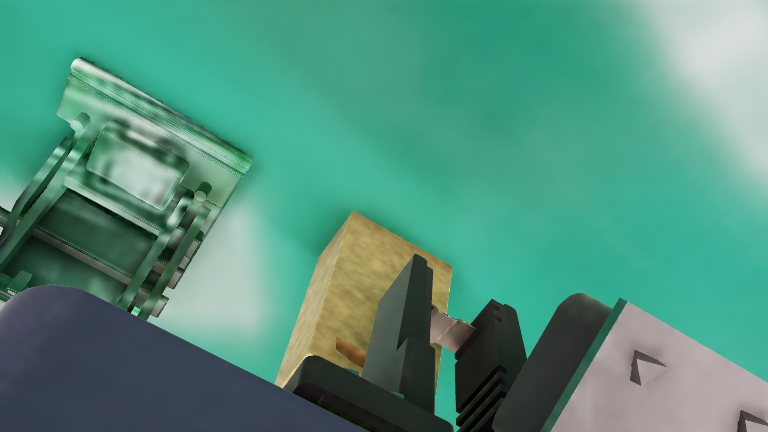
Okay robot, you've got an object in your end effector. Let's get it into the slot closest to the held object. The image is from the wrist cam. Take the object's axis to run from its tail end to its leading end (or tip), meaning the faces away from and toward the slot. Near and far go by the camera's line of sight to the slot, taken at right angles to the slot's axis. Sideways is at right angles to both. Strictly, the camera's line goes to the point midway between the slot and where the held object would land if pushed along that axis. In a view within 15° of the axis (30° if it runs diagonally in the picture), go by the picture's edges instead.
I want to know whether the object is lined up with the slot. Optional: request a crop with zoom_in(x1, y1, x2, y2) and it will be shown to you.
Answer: zoom_in(330, 252, 510, 432)
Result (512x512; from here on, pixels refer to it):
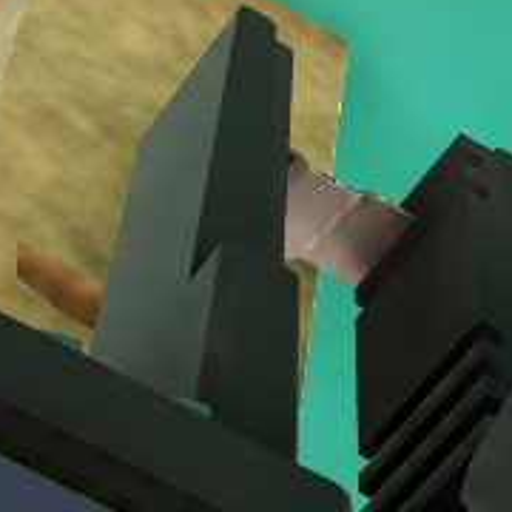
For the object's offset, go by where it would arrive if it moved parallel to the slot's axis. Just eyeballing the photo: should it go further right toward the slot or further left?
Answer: It should go further left.
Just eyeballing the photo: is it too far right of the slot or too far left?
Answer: It's too far right.
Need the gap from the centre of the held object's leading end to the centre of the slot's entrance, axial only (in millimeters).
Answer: 17.7 mm
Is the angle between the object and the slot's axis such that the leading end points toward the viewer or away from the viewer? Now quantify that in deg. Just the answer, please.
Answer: 0°
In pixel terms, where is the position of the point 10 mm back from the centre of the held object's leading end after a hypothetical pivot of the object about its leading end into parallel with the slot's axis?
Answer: (340,173)
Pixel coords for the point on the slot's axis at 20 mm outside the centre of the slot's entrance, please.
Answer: (222,186)
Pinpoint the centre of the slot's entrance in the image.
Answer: (107,311)
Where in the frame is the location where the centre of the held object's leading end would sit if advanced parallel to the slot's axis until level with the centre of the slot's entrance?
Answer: (172,346)
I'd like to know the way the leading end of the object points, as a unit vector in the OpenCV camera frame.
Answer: [-0.49, 0.64, 0.59]
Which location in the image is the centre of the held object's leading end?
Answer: (276,239)
